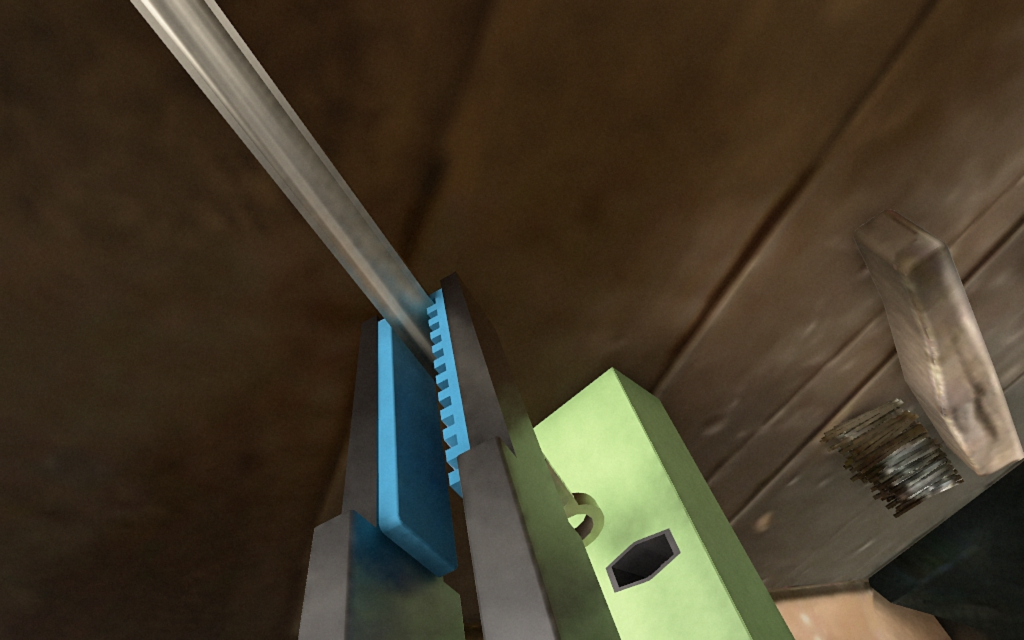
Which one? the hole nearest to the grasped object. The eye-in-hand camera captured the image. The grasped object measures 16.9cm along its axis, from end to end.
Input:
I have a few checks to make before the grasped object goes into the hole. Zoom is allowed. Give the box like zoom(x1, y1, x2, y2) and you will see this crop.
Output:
zoom(530, 470, 700, 640)
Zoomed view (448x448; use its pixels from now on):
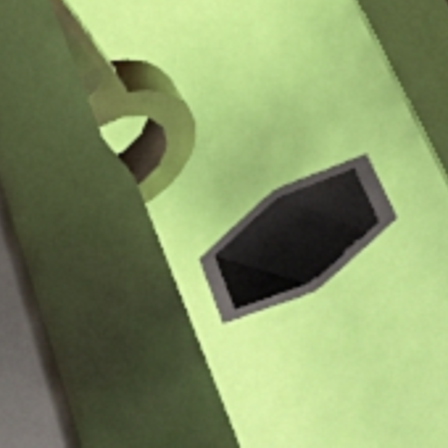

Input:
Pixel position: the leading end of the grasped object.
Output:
(143, 183)

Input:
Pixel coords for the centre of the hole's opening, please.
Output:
(294, 239)

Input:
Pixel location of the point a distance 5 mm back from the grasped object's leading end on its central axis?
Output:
(123, 158)

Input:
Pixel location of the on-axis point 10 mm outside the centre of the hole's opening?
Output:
(242, 222)

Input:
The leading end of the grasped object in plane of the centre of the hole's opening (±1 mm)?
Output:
no

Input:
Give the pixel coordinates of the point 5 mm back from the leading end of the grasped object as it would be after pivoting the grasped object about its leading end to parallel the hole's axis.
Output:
(114, 173)

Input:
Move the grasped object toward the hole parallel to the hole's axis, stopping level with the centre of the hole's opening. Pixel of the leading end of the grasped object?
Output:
(233, 214)

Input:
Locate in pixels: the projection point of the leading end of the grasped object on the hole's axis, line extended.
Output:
(203, 208)

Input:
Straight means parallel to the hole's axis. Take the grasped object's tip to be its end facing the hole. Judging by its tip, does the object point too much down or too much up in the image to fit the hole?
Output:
down

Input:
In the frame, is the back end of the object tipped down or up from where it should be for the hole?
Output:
up

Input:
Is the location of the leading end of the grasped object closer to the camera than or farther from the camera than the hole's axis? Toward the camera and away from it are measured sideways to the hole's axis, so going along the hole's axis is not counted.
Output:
farther

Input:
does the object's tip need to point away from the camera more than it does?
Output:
no
